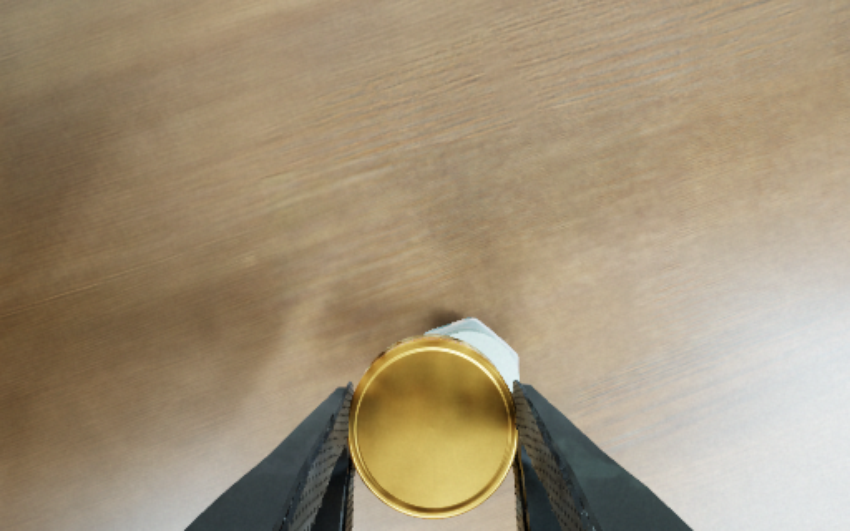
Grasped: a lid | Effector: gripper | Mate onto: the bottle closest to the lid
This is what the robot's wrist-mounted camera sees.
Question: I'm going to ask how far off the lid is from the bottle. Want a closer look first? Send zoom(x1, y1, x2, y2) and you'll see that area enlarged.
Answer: zoom(300, 200, 580, 480)
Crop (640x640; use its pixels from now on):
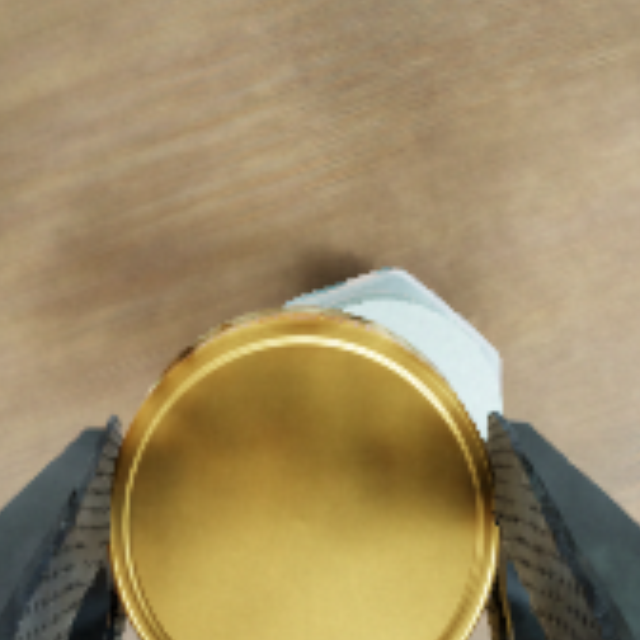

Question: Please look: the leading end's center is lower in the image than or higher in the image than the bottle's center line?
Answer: lower

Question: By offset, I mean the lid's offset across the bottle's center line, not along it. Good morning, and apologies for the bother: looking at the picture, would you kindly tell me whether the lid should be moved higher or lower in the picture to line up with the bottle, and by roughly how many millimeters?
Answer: Higher, by 2.0 mm

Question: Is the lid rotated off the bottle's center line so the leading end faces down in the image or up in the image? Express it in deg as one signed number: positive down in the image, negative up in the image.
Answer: 0

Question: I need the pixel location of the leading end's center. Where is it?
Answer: (302, 490)

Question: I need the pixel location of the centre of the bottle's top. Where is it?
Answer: (388, 416)

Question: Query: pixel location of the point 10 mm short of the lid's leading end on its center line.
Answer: (303, 517)

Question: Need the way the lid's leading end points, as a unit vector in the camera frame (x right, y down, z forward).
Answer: [0.01, 0.12, 0.99]

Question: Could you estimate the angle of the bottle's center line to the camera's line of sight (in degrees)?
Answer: 11°

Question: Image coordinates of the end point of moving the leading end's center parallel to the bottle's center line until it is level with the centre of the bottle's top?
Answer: (303, 430)
